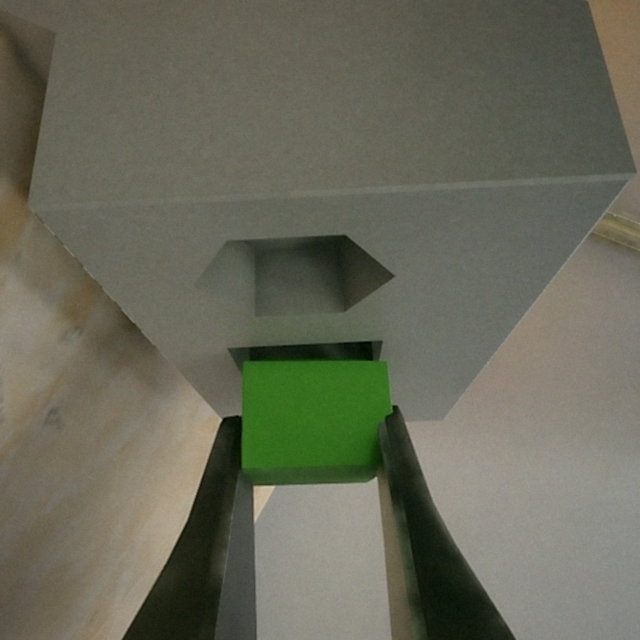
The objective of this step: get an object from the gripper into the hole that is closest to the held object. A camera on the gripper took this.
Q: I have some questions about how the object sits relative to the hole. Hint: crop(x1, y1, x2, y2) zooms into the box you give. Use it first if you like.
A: crop(140, 230, 470, 560)
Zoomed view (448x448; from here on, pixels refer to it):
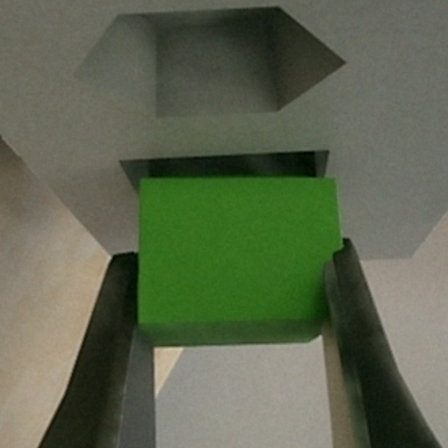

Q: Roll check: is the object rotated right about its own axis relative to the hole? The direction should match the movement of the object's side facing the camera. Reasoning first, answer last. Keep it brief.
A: Across its leading end, its midline runs from (154, 197) to (301, 196)
Matched to the hole, that would run from (155, 201) to (303, 193)
So it's rolled about 9° right
Final answer: Yes

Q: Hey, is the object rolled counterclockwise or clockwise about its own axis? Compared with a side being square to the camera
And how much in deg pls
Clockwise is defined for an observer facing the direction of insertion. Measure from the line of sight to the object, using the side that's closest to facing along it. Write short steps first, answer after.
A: Across its leading end, its midline runs from (154, 197) to (301, 196)
Square to the camera, that would run from (155, 200) to (302, 194)
So it's rolled about 6° clockwise
Final answer: 6° clockwise

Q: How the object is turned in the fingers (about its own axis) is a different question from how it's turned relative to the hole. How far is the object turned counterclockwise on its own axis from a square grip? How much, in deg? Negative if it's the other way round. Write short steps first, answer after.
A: Across its leading end, its midline runs from (154, 197) to (301, 196)
Square in the fingers, that would run from (155, 201) to (303, 193)
So it's rolled about 9° clockwise
Final answer: -9

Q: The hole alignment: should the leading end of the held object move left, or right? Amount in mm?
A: 0.1 mm right

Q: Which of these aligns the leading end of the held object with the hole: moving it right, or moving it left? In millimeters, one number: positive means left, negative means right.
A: -0.1
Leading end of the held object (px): (229, 197)
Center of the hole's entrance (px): (229, 185)
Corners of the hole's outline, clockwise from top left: (117, 160), (330, 149), (318, 206), (148, 214)
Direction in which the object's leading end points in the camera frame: [-0.04, -0.93, 0.38]
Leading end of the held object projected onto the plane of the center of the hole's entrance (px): (228, 188)
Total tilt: 1°
